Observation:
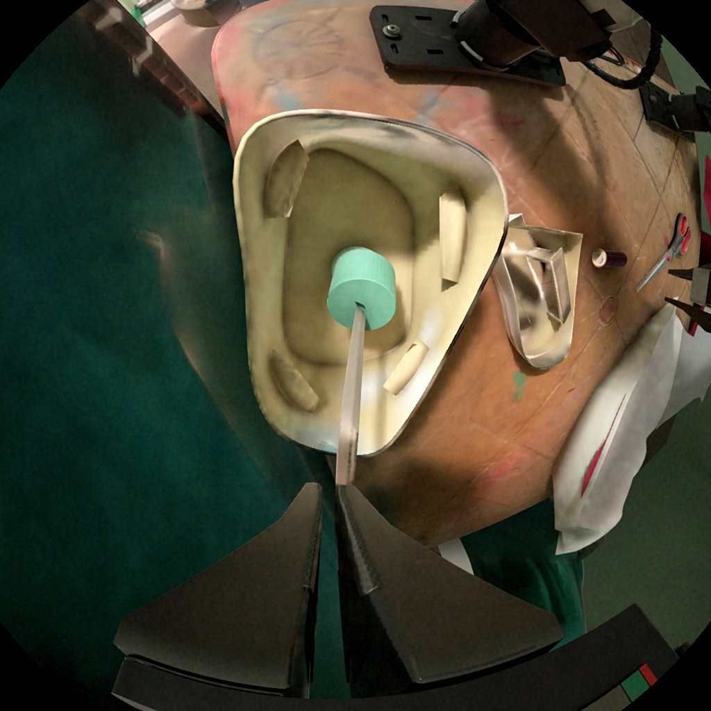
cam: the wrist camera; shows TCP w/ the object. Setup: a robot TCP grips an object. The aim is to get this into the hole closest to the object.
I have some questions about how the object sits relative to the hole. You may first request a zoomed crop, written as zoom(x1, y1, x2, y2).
zoom(310, 280, 410, 380)
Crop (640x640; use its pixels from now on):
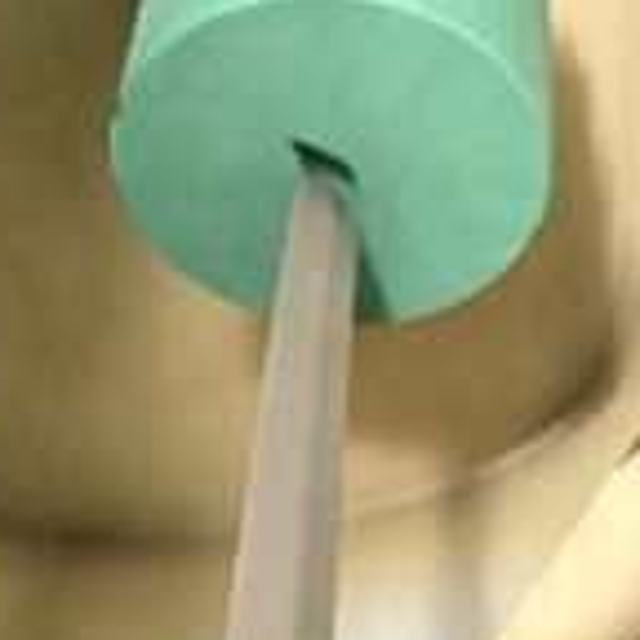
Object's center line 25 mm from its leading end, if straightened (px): [310, 370]
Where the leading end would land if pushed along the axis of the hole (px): [330, 186]

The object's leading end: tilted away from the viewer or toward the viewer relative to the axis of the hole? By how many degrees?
12° away

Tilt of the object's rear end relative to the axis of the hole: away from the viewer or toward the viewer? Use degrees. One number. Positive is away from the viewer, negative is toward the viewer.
-12
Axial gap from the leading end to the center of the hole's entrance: 1 mm
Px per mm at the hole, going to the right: 9.8

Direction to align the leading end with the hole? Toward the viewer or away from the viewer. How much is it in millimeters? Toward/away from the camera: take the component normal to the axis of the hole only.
2 mm toward

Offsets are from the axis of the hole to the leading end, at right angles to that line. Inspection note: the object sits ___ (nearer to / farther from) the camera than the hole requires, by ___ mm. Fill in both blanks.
Farther from, 2 mm
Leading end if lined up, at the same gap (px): [329, 180]
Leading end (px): [329, 194]

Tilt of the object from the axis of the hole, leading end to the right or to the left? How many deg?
1° left
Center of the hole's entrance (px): [330, 173]
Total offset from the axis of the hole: 2 mm
